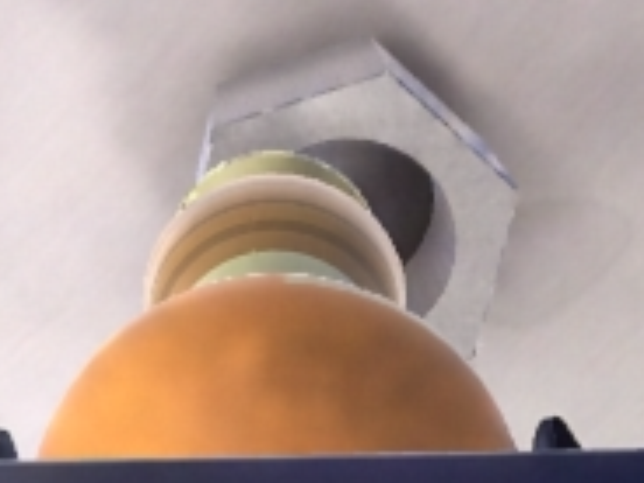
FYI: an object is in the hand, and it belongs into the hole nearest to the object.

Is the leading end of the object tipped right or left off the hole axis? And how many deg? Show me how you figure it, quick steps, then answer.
Leading end at (273, 253)
50 mm back along its center line: (275, 385)
If it were straight, that would be at (283, 379)
The difference has a component of 9.0 px left
At about 9.02 px/mm, that's 9.0 / 9.02 = 1.0 mm
Its back end leans asin(1.0 / 50) = 1° that way, so its leading end points right
Answer: right, 1°
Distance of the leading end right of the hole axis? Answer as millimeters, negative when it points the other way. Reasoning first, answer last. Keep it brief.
Leading end at (273, 253), hole at (347, 246)
Gap along the axis ≈ 22.8 mm
Pushed straight in, it lands at (270, 212)
Its miss has a component of 70.0 px left
Scale that way ≈ 6.35 px/mm
Offset = 70.0 / 6.35 = 11.0 mm
Answer: -11.0
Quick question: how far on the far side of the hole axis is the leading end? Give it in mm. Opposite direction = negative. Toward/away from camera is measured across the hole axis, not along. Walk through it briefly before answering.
Leading end at (273, 253), hole at (347, 246)
Gap along the axis ≈ 22.8 mm
Pushed straight in, it lands at (270, 212)
Its miss has a component of 45.9 px toward the camera
Scale that way ≈ 6.12 px/mm
Offset = 45.9 / 6.12 = 7.5 mm
Answer: -7.5
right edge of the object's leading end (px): (377, 236)
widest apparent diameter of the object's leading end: 210 px
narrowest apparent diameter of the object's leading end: 200 px
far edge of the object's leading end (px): (290, 350)
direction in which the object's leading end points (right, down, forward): [0.00, -0.33, 0.94]
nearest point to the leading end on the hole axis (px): (358, 289)
